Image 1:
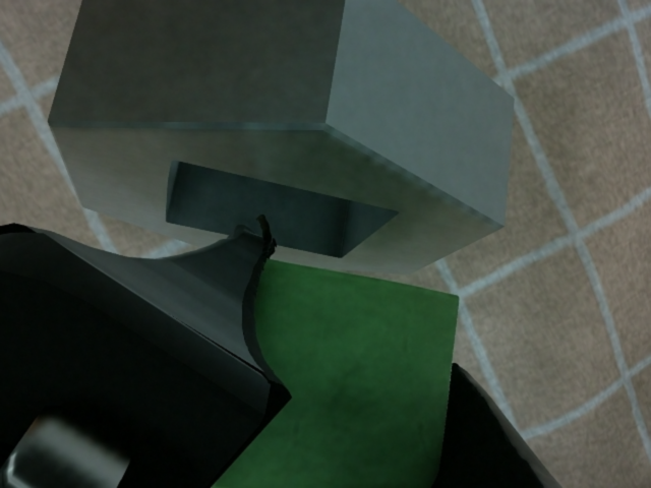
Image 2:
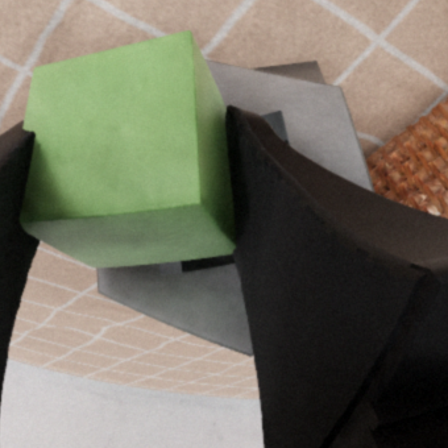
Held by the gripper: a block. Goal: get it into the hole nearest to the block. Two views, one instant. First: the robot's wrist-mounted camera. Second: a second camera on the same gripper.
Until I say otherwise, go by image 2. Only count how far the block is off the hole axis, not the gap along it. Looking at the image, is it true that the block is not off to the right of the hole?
Yes
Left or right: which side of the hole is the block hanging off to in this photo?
left
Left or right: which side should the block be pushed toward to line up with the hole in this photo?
right
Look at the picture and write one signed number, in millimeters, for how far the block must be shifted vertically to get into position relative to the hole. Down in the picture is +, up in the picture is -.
-2 mm
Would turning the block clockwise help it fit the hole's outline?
No.
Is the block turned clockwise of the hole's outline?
Yes.
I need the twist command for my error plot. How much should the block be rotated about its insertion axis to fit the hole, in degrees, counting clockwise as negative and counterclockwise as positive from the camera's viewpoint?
3°
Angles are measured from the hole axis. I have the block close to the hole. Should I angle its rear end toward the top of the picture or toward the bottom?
Bottom
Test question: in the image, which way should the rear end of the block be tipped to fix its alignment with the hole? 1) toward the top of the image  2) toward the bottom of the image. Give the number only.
2
